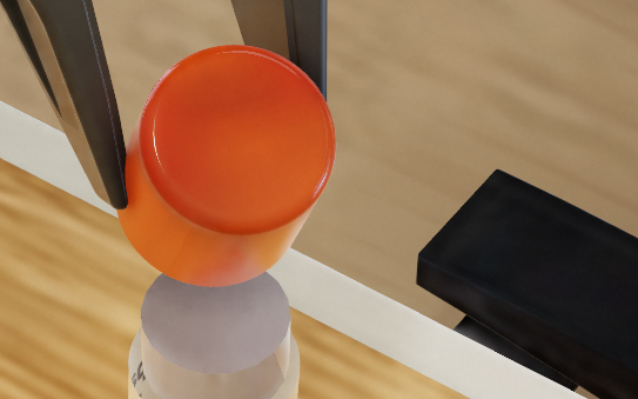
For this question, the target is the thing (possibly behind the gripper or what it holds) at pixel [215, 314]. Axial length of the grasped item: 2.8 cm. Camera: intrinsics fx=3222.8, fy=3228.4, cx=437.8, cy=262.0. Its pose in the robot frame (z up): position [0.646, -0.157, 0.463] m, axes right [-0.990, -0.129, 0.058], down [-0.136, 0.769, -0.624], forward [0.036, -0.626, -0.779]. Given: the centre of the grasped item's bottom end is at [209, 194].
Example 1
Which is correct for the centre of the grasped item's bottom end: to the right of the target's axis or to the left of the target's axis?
Left

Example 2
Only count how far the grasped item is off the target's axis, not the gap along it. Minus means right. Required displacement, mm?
-0.9 mm

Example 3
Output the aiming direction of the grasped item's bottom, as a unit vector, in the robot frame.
[0.19, -0.36, -0.91]

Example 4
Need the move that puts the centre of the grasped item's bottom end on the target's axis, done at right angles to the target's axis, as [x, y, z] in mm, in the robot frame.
[-1.2, 1.8, 0.0]

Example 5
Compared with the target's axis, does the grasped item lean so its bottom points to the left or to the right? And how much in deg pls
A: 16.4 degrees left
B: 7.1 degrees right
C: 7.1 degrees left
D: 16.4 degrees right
C

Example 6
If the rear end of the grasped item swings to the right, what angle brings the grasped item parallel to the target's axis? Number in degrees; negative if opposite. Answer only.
-7.1

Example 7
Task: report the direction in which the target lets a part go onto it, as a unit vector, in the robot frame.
[0.00, 0.00, -1.00]

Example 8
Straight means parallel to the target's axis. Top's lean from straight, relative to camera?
23.2° toward the camera.

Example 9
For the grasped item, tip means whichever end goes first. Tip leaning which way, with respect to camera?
Away from the camera.

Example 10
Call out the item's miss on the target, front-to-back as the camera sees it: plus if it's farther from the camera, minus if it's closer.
+1.9 mm

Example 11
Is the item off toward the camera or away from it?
away

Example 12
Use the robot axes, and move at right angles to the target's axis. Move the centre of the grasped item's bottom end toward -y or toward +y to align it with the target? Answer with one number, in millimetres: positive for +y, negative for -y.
1.8

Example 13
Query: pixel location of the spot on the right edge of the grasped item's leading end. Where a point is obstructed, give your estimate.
[304, 198]

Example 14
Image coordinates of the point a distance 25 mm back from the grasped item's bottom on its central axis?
[233, 141]

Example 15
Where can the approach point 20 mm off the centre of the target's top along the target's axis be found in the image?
[216, 227]

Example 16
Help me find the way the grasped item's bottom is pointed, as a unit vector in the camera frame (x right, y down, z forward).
[-0.19, 0.26, 0.95]

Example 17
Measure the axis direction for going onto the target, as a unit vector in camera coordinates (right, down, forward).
[-0.06, 0.62, 0.78]

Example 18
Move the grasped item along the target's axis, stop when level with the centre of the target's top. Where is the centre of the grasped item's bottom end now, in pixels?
[209, 303]

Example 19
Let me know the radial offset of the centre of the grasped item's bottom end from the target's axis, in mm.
2.1 mm

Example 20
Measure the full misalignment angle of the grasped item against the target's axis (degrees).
24.2 degrees
